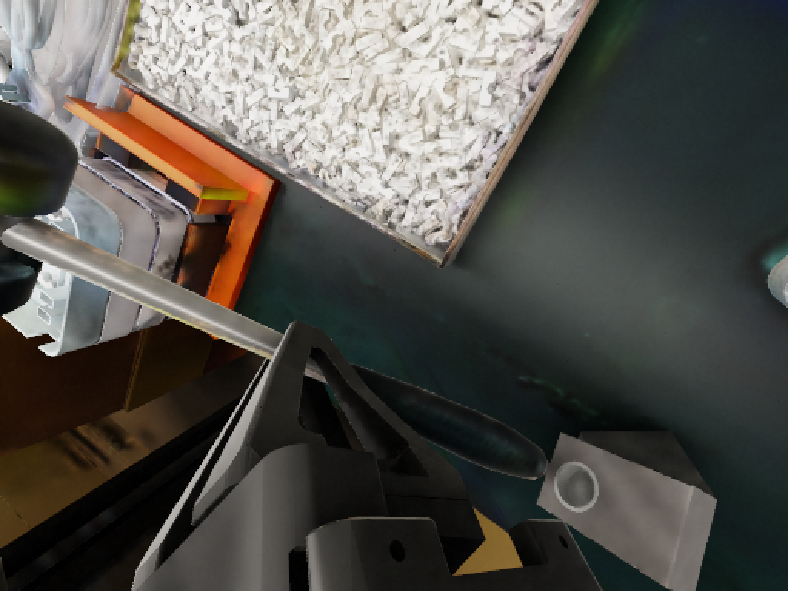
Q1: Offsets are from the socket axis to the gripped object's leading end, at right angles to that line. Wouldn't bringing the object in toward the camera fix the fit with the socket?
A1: Yes

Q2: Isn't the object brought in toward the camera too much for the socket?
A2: No

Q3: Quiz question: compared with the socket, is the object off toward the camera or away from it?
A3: Away from it

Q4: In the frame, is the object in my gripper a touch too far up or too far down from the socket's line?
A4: up

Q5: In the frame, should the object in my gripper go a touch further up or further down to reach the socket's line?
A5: down
